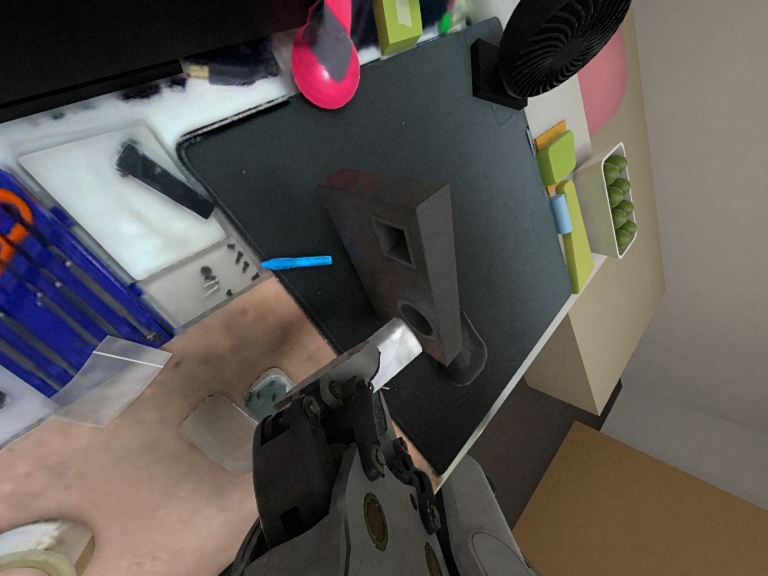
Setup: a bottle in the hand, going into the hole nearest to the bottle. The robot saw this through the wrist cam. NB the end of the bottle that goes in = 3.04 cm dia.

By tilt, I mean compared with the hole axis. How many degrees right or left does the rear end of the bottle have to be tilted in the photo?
5° right.

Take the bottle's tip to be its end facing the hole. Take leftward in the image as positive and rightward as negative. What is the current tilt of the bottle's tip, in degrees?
-5°

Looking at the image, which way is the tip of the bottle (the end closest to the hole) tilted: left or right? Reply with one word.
right

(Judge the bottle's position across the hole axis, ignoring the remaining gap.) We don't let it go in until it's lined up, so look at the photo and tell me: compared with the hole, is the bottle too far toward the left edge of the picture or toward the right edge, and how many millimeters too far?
Toward the right edge, 3 mm

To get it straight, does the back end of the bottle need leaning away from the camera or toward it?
Toward the camera

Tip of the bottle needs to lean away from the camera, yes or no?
Yes

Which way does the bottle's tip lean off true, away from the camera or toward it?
Toward

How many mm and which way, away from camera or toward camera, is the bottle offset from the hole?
4 mm toward the camera.
